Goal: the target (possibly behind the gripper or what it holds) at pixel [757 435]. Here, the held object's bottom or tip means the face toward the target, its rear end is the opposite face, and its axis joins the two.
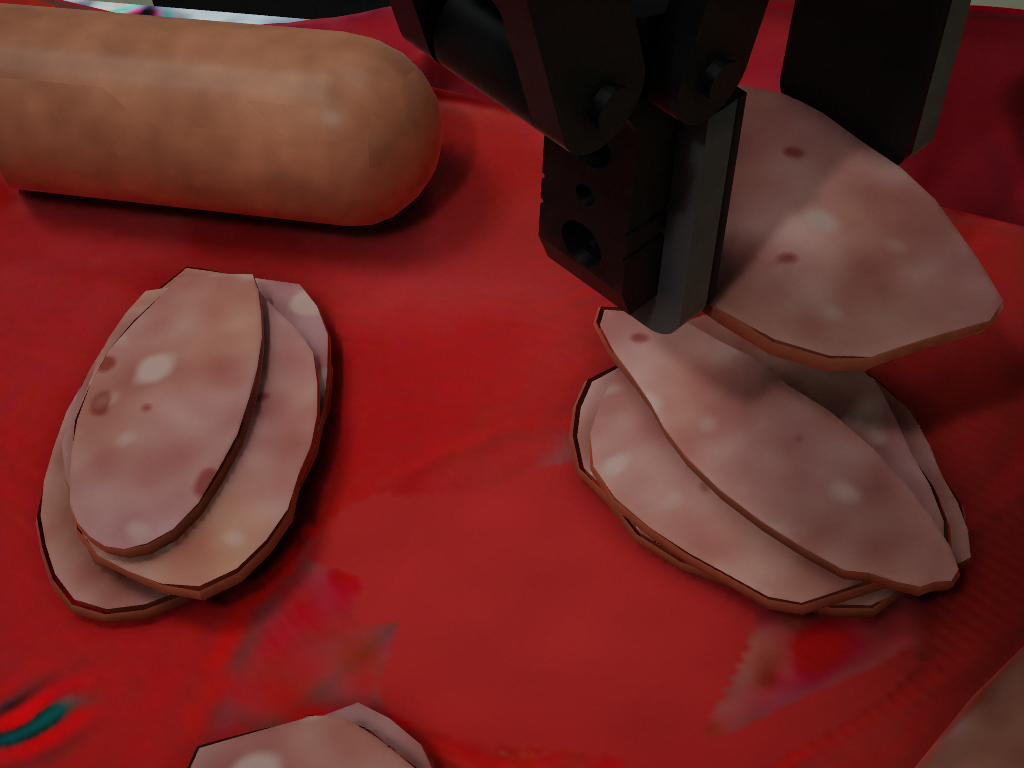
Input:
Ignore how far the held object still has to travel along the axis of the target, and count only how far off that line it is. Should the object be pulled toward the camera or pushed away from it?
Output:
pulled
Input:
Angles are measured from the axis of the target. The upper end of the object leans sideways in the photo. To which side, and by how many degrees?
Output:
Right, 11°
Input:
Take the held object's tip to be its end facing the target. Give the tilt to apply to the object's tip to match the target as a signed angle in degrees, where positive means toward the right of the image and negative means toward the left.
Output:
+11°
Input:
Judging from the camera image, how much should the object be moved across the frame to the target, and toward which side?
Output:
2.3 mm toward the left
